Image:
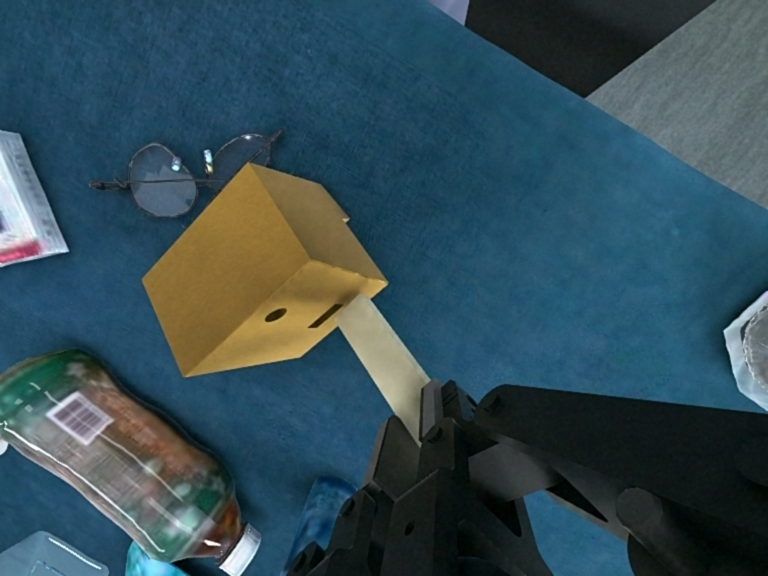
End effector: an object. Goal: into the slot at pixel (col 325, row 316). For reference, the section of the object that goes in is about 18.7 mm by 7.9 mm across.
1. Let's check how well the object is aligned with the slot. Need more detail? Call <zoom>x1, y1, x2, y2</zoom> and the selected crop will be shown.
<zoom>240, 260, 450, 470</zoom>
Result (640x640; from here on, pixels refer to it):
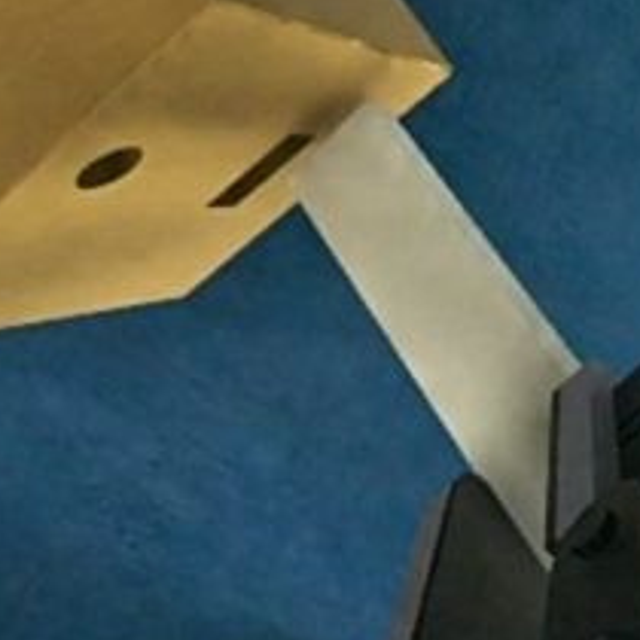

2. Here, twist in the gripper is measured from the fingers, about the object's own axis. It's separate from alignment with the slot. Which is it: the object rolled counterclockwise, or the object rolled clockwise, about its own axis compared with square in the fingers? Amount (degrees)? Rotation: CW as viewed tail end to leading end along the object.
Clockwise, 1 degree

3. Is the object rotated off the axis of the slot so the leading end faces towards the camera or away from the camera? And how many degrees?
Away, 10 degrees

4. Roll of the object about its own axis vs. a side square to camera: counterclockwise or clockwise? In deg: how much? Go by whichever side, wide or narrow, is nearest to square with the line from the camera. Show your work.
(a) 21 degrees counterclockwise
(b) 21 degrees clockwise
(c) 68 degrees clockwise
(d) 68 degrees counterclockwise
Across its leading end, its midline runs from (300, 183) to (377, 106)
Square to the camera, that would run from (290, 178) to (385, 112)
So it's rolled about 21° counterclockwise
Answer: a

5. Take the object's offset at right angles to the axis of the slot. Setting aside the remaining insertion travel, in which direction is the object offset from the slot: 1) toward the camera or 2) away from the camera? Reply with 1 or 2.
1

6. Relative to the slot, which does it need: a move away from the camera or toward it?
away

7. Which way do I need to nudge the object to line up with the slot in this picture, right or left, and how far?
Left, 13.0 mm

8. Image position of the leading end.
(338, 145)

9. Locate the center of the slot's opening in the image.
(261, 171)

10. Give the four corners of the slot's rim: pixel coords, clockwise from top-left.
(203, 207), (290, 133), (318, 136), (235, 206)

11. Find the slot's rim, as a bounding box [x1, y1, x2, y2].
[203, 133, 318, 207]

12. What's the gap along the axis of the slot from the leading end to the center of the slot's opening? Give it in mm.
5.4 mm

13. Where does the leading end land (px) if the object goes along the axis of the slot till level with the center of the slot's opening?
(321, 118)

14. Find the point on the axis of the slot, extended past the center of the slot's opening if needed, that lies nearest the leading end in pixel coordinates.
(277, 197)
